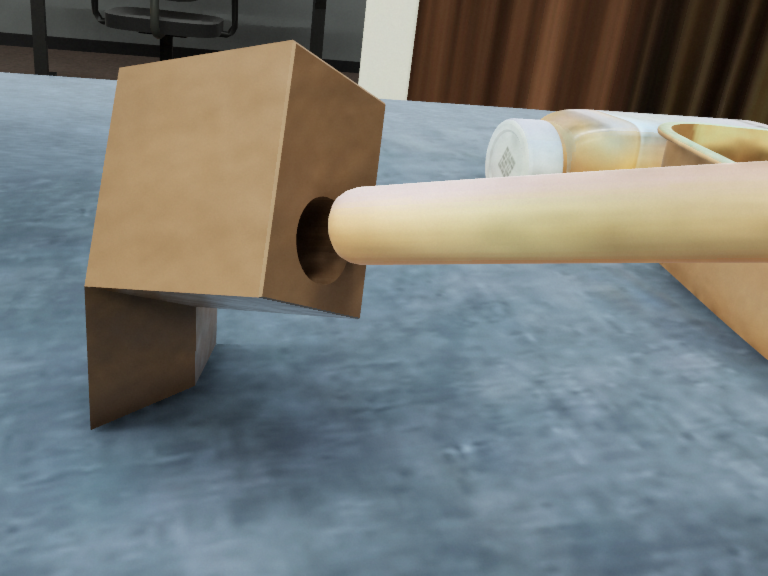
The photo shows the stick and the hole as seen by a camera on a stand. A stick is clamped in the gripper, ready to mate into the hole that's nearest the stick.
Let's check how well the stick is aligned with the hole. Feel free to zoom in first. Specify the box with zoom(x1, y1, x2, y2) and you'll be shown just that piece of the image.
zoom(210, 40, 590, 420)
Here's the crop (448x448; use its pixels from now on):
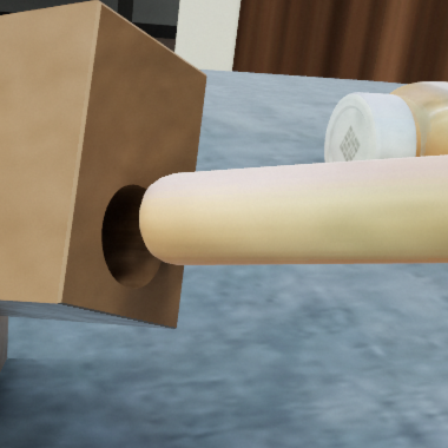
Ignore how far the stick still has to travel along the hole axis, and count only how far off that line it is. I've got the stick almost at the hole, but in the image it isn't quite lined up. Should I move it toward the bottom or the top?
bottom
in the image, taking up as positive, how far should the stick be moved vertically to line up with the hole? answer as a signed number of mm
-3 mm
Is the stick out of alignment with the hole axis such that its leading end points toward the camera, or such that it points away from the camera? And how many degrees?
toward, 1°
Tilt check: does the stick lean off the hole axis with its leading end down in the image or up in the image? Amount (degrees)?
down, 1°
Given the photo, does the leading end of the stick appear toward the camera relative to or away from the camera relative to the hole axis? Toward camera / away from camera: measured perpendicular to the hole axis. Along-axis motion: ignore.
away
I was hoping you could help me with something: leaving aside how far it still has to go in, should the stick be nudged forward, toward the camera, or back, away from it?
forward
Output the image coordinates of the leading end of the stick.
[155, 220]
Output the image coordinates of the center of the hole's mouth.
[134, 236]
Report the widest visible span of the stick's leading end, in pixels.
77 px
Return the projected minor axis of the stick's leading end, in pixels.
44 px
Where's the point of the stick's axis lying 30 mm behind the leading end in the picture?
[319, 215]
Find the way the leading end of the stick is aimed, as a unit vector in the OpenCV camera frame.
[-0.85, -0.02, 0.52]
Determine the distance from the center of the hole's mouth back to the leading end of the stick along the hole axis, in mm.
2 mm
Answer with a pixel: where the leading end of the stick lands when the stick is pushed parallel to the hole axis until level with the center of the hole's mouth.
[147, 220]
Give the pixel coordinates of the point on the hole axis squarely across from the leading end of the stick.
[142, 236]
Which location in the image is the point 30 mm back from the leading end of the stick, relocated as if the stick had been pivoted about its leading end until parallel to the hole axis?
[318, 220]
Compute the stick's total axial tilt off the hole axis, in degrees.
2°
